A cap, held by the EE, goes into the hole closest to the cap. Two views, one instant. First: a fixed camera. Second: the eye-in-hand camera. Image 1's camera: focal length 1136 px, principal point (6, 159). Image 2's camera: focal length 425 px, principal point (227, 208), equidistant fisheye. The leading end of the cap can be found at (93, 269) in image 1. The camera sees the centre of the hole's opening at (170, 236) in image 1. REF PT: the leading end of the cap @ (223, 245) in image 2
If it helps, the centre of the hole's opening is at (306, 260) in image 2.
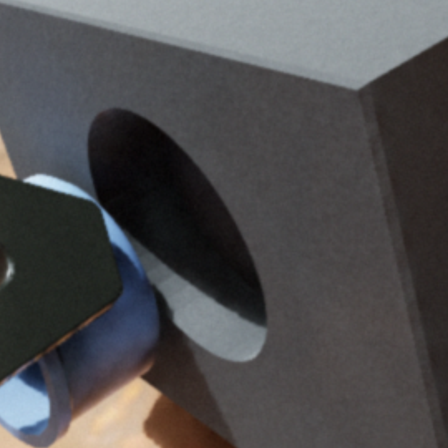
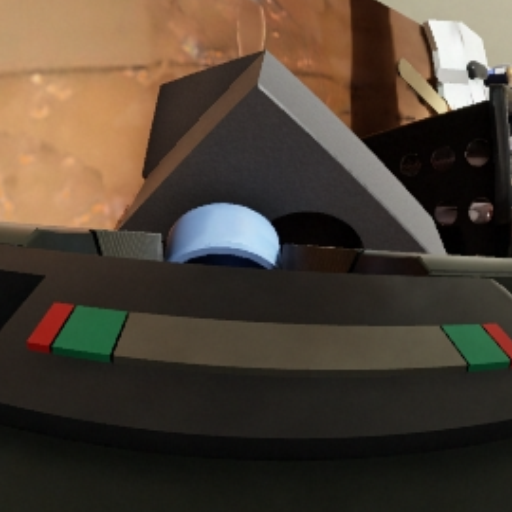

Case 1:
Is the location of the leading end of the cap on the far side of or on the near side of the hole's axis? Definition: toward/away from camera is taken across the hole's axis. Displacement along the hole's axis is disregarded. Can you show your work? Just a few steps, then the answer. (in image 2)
Image 2: leading end at (223, 245), hole at (306, 260)
Image 1: leading end at (93, 269), hole at (170, 236)
Let g be the gap along the axis, d the offset away from image 2's camera, and s the offset to the right in image 2
s ≈ -24.6 mm
In image 2 it looks -4.6 mm out along the axis: 0.66 g + 0.74 d + 0.11 s = -4.6
In image 1 it looks 12.1 mm out along the axis: 0.92 g - 0.05 d - 0.39 s = 12.1
Solving: g = 2.5 mm, d = -4.8 mm
Answer: Near side
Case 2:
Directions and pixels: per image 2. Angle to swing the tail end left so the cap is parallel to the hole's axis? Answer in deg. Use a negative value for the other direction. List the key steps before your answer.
Leading end at (223, 245)
10 mm back along its center line: (221, 269)
If it were straight, that would be at (217, 268)
The difference has a component of 4.4 px right
At about 3.69 px/mm, that's 4.4 / 3.69 = 1.2 mm
Its tail end leans asin(1.2 / 10) = 7° that way, so its leading end points left
Answer: 7
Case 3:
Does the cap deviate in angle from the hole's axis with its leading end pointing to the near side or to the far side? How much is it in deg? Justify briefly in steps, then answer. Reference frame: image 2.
Leading end at (223, 245)
10 mm back along its center line: (221, 269)
If it were straight, that would be at (217, 268)
The difference has a component of 0.6 px to the far side
At about 2.7 px/mm, that's 0.6 / 2.7 = 0.2 mm
Its tail end leans asin(0.2 / 10) = 1° that way, so its leading end points to the near side
Answer: 1° to the near side
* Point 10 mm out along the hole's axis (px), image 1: (105, 274)
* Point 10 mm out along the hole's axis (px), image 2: (306, 284)
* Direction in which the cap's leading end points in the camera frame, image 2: [0.02, -0.59, 0.81]
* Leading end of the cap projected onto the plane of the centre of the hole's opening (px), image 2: (224, 240)
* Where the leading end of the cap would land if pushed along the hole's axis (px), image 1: (106, 262)
